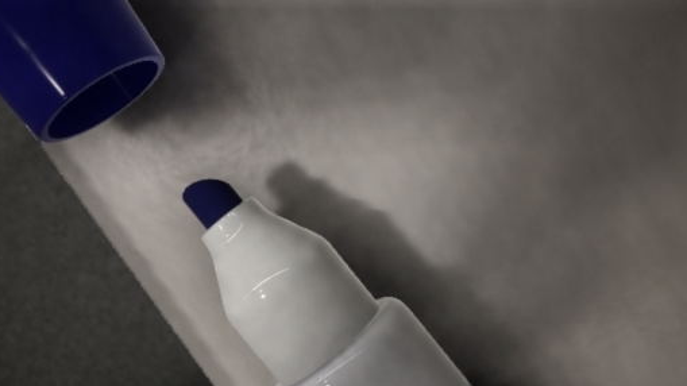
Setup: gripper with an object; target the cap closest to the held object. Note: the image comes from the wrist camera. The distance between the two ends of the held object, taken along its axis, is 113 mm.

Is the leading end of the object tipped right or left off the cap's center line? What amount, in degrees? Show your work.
Leading end at (192, 184)
20 mm back along its center line: (316, 336)
If it were straight, that would be at (310, 339)
The difference has a component of 7.0 px right
At about 9.74 px/mm, that's 7.0 / 9.74 = 0.7 mm
Its back end leans asin(0.7 / 20) = 2° that way, so its leading end points left
Answer: left, 2°
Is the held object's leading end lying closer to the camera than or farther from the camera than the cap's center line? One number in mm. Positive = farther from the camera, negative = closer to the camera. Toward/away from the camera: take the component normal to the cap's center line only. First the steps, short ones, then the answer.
Leading end at (192, 184), cap at (104, 100)
Gap along the axis ≈ 12.9 mm
Pushed straight in, it lands at (112, 78)
Its miss has a component of 14.0 px closer to the camera
Scale that way ≈ 2.89 px/mm
Offset = 14.0 / 2.89 = 4.8 mm
Answer: -4.8
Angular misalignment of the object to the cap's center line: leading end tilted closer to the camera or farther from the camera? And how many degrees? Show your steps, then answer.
If it were straight, the object would be seen about 84° from end-on
It's seen about 81° from end-on
Its back end leans 84 - 81 = 3° closer to the camera, so its leading end points farther from the camera
Answer: farther, 3°
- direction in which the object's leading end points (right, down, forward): [-0.63, -0.78, -0.06]
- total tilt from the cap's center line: 4°
